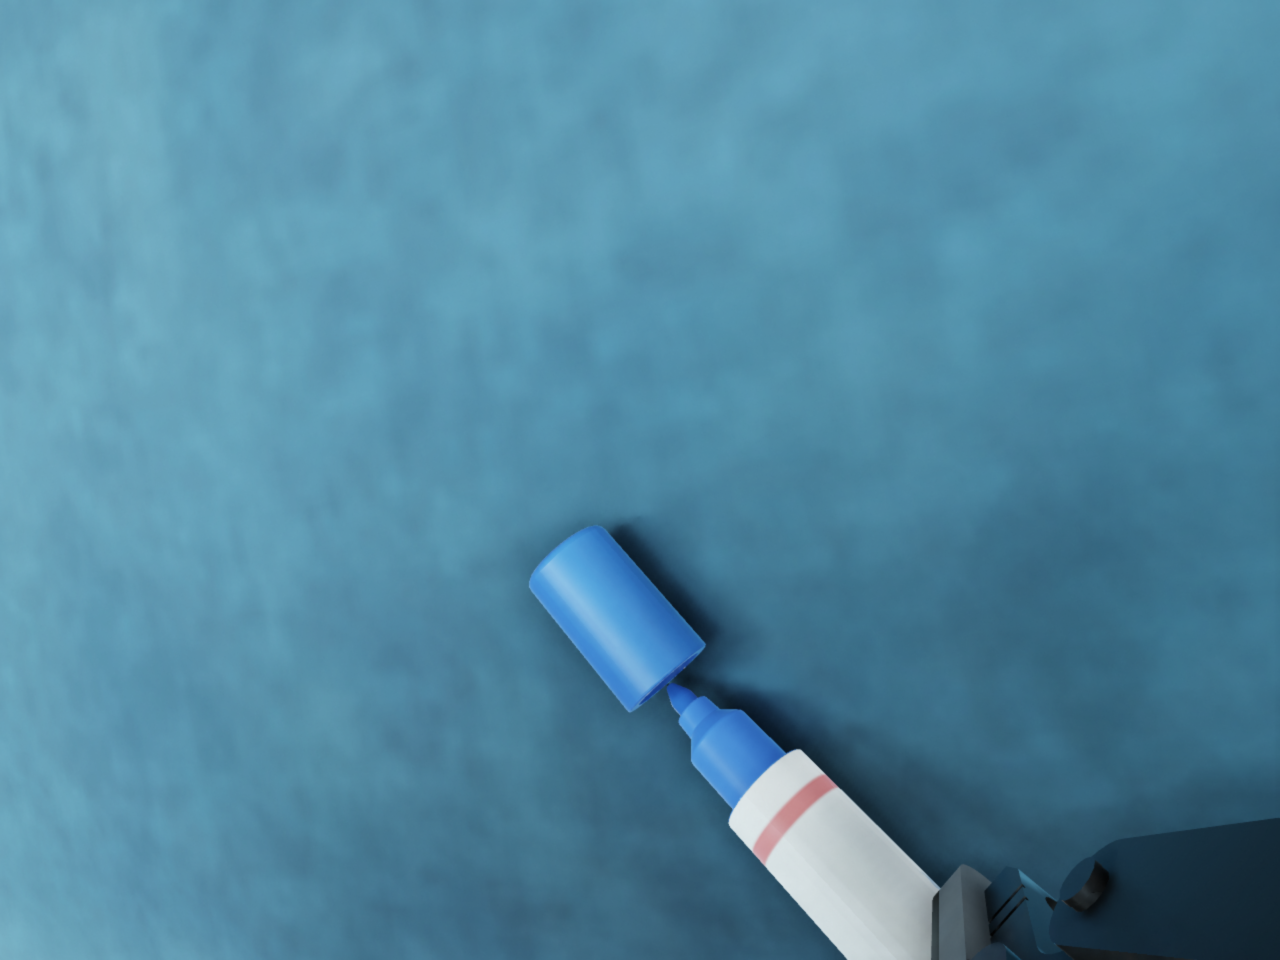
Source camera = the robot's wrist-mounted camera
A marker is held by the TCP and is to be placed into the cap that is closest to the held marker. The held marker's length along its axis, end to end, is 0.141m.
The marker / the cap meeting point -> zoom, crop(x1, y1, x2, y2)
crop(590, 610, 770, 790)
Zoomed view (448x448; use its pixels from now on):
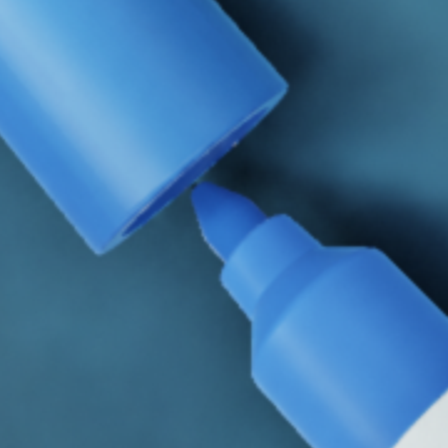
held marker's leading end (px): [197, 188]
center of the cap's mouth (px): [195, 171]
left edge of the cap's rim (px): [123, 234]
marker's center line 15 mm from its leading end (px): [332, 330]
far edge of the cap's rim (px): [198, 176]
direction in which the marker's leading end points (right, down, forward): [-0.64, -0.56, 0.53]
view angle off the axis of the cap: 87 degrees

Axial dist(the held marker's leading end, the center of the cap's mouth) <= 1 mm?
yes
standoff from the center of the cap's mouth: 0.8 mm
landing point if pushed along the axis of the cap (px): [190, 180]
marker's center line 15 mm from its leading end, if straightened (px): [328, 345]

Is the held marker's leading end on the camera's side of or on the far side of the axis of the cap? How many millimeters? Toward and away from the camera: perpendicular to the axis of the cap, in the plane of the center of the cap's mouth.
Hard to tell from this view: probably between 4.0 mm to the camera's side and 9.0 mm to the far side. I'd look again from closer, or from another side.

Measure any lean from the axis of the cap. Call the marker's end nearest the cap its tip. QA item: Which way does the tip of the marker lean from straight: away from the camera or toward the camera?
The tip leans 18° away from the camera.

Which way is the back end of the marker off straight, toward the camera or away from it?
Toward the camera, by 18°.

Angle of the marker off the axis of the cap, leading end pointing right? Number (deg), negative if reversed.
-3

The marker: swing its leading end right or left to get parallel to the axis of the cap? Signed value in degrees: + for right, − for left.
+3
